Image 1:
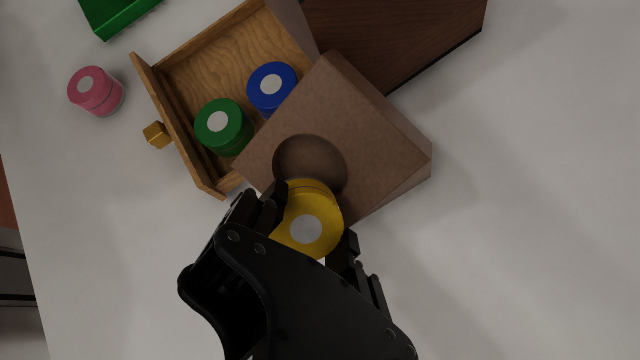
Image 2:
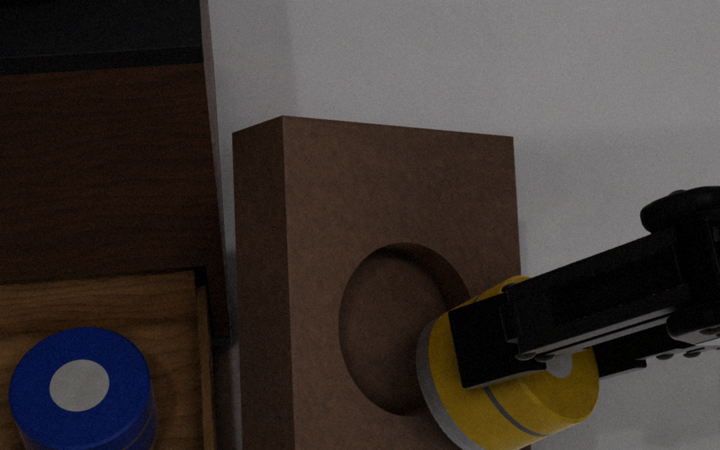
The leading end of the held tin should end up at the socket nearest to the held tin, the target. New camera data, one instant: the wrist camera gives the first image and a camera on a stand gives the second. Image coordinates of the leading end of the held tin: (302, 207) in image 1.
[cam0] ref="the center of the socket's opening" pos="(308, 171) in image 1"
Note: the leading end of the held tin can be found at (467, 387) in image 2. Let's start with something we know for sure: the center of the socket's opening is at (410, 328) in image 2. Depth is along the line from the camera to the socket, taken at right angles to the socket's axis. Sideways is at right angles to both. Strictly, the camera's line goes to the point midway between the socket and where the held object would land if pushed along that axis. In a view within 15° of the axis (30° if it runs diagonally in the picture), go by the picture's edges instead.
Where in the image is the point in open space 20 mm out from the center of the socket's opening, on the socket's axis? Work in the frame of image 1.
(297, 187)
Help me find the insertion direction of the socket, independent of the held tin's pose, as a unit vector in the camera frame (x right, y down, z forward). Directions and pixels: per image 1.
[0.27, -0.42, 0.87]
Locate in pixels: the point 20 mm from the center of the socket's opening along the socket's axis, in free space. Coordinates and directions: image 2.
(460, 324)
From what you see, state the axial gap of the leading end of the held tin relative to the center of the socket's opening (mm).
8.3 mm
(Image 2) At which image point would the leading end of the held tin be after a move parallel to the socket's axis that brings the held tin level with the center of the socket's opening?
(446, 388)
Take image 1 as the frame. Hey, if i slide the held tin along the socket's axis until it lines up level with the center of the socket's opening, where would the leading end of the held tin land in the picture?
(306, 200)
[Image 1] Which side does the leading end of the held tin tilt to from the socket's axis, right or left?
left
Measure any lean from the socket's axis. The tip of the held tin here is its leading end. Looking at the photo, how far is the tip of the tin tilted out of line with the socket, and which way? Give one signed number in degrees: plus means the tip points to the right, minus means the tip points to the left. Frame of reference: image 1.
-15.3°
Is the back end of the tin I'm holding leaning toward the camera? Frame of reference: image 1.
Yes.
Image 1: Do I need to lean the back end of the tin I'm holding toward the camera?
No.
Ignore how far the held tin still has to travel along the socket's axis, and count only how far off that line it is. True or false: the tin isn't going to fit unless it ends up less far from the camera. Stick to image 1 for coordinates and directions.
True
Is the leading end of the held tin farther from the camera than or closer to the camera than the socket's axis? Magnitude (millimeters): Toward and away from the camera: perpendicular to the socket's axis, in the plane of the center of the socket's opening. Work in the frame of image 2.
farther, 10.5 mm
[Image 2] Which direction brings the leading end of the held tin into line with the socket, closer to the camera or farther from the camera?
closer
